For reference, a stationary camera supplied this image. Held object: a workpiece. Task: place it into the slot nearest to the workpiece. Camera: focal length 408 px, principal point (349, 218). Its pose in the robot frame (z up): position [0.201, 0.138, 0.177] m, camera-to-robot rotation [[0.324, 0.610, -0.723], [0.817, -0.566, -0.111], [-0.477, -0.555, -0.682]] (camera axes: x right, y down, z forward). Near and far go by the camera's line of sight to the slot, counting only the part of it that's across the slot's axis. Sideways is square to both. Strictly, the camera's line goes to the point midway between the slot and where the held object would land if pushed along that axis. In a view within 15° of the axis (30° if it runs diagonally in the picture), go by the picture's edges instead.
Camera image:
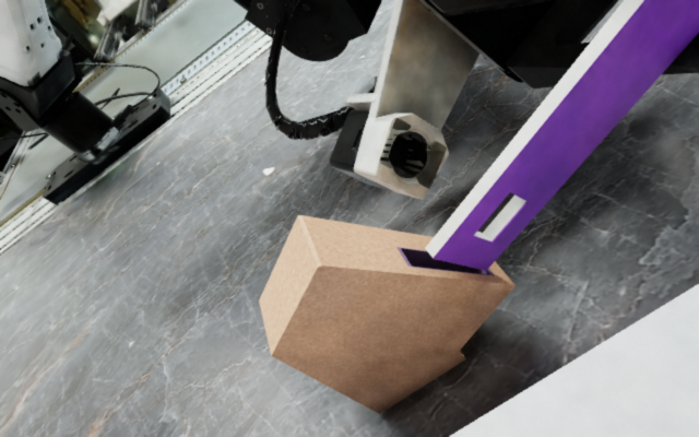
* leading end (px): (457, 260)
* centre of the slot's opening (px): (448, 262)
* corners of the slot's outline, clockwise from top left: (400, 248), (478, 258), (491, 275), (411, 266)
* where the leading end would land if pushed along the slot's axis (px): (451, 268)
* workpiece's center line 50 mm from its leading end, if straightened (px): (554, 129)
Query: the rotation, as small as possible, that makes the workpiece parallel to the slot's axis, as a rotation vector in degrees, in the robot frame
[10, 2, -3]
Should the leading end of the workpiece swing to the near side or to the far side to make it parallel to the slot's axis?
far side
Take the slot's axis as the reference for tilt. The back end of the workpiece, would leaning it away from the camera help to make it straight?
No
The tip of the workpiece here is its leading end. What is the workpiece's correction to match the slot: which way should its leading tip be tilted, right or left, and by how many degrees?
Right, 4 degrees
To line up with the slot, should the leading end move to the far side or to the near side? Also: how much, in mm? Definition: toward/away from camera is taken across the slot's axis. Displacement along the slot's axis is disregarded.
far side, 2 mm
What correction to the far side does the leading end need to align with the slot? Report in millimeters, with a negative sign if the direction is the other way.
2
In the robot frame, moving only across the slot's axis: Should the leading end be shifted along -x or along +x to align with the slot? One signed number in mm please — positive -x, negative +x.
3
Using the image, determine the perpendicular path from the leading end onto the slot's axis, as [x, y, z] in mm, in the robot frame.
[-3.0, 0.2, -0.3]
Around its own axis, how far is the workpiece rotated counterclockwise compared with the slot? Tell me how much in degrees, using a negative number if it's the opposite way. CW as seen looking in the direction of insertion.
9
